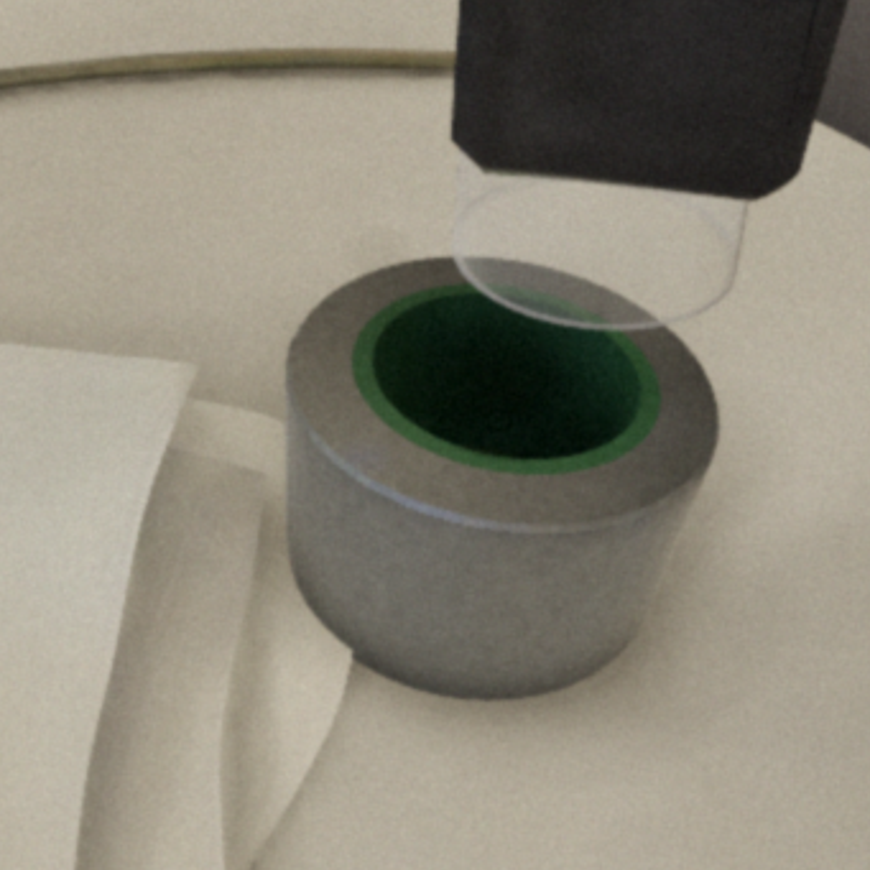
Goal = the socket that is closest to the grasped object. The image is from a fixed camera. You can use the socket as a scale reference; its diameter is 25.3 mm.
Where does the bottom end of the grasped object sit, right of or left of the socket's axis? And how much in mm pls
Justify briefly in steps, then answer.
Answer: Bottom at [595, 245], socket at [509, 367]
Gap along the axis ≈ 14.4 mm
Pushed straight in, it lands at [560, 378]
Its miss has a component of 52.4 px right
Scale that way ≈ 10.76 px/mm
Offset = 52.4 / 10.76 = 4.9 mm
Answer: Right, 4.9 mm
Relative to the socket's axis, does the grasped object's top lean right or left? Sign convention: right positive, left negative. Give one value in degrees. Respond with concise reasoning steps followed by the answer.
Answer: Bottom at [595, 245]
10 mm back along its center line: [609, 139]
If it were straight, that would be at [625, 138]
The difference has a component of 15.0 px left
At about 12.79 px/mm, that's 15.0 / 12.79 = 1.2 mm
Its top leans asin(1.2 / 10) = 7° that way, so its bottom points right
Answer: -7
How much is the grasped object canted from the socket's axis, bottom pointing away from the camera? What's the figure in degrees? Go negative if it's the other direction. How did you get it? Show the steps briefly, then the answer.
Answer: If it were straight, the grasped object would be seen about 63° from end-on
It's seen about 58° from end-on
Its top leans 63 - 58 = 5° toward the camera, so its bottom points away from the camera
Answer: 5
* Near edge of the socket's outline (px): [485, 454]
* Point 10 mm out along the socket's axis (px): [529, 275]
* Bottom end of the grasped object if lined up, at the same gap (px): [539, 231]
